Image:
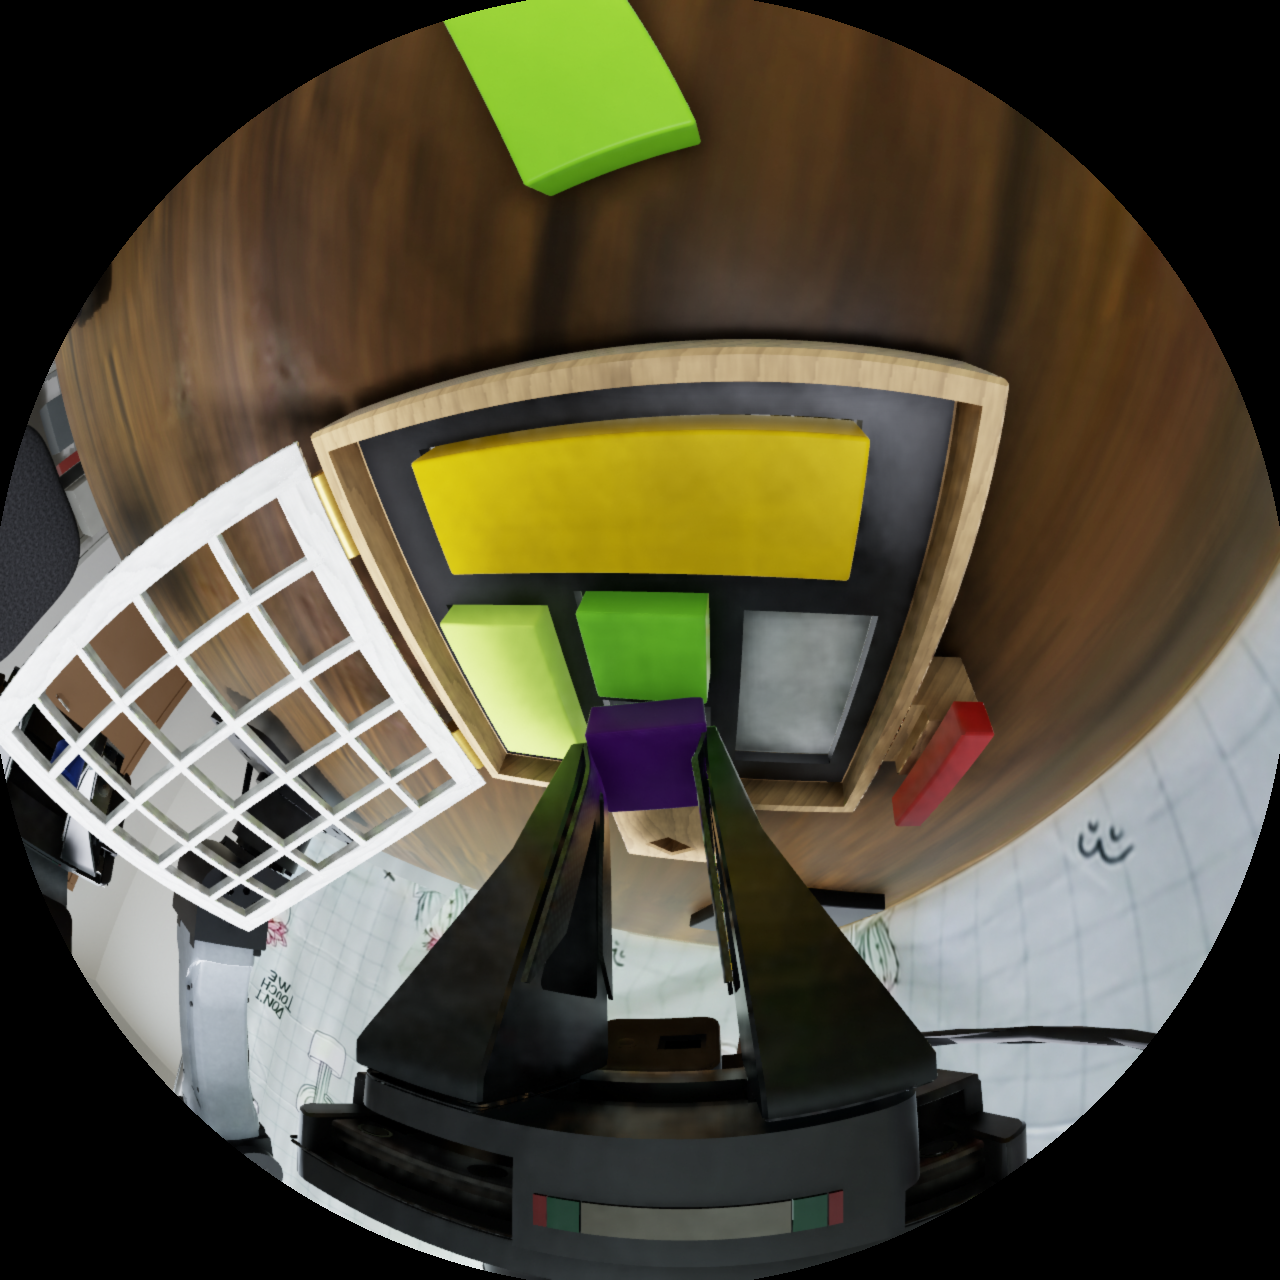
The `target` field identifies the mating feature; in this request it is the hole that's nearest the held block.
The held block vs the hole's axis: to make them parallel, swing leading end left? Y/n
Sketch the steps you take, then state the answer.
Leading end at (653, 743)
10 mm back along its center line: (652, 770)
If it were straight, that would be at (646, 776)
The difference has a component of 4.7 px right
At about 4.17 px/mm, that's 4.7 / 4.17 = 1.1 mm
Its rear end leans asin(1.1 / 10) = 6° that way, so its leading end points left
Answer: no
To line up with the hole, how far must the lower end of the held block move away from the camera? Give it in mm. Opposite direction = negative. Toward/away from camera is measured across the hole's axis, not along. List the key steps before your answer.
Leading end at (653, 743), hole at (660, 735)
Gap along the axis ≈ 11.4 mm
Pushed straight in, it lands at (660, 708)
Its miss has a component of 26.3 px closer to the camera
Scale that way ≈ 2.07 px/mm
Offset = 26.3 / 2.07 = 12.7 mm
Answer: 12.7
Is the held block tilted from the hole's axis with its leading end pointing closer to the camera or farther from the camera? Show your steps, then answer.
Leading end at (653, 743)
10 mm back along its center line: (652, 770)
If it were straight, that would be at (646, 776)
The difference has a component of 5.6 px closer to the camera
At about 2.01 px/mm, that's 5.6 / 2.01 = 2.8 mm
Its rear end leans asin(2.8 / 10) = 16° that way, so its leading end points farther from the camera
Answer: farther
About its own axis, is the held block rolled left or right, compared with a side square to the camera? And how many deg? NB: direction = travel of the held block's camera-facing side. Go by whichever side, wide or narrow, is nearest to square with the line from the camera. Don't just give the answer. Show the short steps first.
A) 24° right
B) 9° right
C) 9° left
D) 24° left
Across its leading end, its midline runs from (601, 747) to (706, 737)
Square to the camera, that would run from (600, 741) to (706, 744)
So it's rolled about 9° left
Answer: C
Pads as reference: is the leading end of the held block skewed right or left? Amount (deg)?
0°
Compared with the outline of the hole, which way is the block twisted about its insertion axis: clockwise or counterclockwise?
It's twisted counterclockwise.
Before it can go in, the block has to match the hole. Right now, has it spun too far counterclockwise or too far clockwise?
counterclockwise
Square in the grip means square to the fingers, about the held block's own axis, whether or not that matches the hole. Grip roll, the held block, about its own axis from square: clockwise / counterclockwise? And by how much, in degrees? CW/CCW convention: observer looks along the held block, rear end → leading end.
1° clockwise
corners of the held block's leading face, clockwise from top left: (590, 705), (702, 694), (709, 775), (611, 783)
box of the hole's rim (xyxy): [602, 699, 711, 765]
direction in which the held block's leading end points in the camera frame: [0.05, -0.47, 0.88]
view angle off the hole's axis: 56°
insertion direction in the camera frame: [0.19, -0.68, 0.71]
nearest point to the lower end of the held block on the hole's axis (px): (653, 768)
